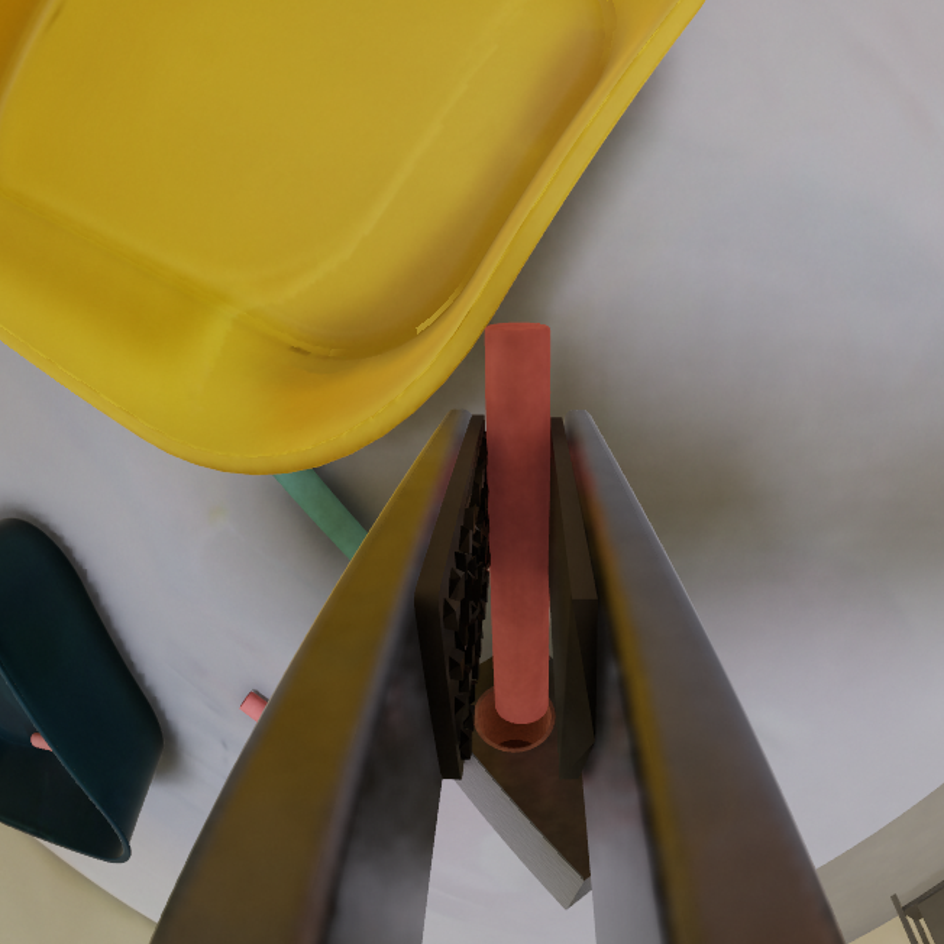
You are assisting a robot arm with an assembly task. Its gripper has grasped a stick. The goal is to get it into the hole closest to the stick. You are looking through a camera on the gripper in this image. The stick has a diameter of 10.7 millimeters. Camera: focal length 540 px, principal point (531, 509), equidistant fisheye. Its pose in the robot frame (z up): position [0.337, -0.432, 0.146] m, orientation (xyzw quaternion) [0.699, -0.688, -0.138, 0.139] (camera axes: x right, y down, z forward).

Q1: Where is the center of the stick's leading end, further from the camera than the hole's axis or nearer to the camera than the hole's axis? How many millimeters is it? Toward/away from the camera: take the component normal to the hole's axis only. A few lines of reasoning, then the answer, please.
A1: Leading end at (521, 705), hole at (514, 715)
Gap along the axis ≈ 2.9 mm
Pushed straight in, it lands at (521, 712)
Its miss has a component of 3.2 px further from the camera
Scale that way ≈ 4.18 px/mm
Offset = 3.2 / 4.18 = 0.8 mm
=> 0.8 mm further
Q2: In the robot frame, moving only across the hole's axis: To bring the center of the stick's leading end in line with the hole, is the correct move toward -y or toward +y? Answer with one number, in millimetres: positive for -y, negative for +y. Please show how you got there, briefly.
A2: Move to the right ≈ -1.6 mm, along [0.01, -1.00, -0.03]
Move further from the camera ≈ -0.8 mm, along [0.31, 0.03, -0.95]
y: -1.6 × -1.0 + -0.8 × 0.03 = 1.6 mm
=> -1.6
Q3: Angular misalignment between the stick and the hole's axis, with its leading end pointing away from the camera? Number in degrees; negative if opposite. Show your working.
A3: Leading end at (521, 705)
50 mm back along its center line: (518, 476)
If it were straight, that would be at (522, 522)
The difference has a component of 54.6 px further from the camera
At about 4.42 px/mm, that's 54.6 / 4.42 = 12.4 mm
Its tail end leans asin(12.4 / 50) = 14° that way, so its leading end points nearer to the camera
=> -14
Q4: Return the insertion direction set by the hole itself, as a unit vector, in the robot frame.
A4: [-0.95, 0.00, -0.31]
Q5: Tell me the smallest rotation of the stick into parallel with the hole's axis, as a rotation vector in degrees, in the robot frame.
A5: [0, -14, -1]
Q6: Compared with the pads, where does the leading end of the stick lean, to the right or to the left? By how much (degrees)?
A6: 0 degrees
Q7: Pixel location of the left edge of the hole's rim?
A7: (477, 715)
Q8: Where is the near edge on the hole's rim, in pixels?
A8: (514, 748)
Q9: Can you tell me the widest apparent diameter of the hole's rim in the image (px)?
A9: 74
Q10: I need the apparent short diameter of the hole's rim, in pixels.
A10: 63
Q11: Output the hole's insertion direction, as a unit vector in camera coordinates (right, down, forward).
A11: [-0.01, 0.76, 0.65]
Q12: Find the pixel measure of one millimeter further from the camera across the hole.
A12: 4.2
